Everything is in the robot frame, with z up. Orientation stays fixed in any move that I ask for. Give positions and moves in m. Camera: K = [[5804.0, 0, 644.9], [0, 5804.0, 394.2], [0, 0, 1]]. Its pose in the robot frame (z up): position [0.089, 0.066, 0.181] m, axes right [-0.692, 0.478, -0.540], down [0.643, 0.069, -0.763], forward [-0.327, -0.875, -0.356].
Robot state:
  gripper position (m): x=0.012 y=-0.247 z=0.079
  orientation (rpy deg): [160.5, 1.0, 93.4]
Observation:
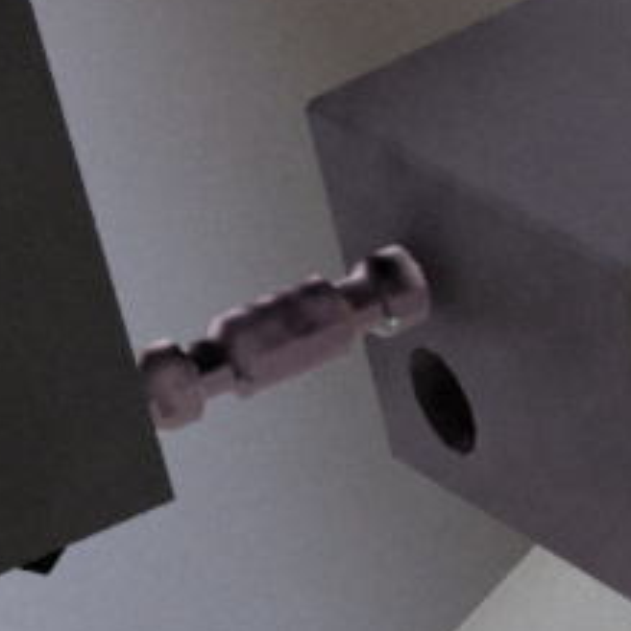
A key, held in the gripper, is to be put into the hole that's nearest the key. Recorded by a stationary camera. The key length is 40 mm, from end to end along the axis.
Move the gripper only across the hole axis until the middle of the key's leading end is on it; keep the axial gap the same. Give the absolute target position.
x=0.014 y=-0.250 z=0.071
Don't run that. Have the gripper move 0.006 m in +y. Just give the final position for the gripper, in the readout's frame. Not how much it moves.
x=0.012 y=-0.241 z=0.079
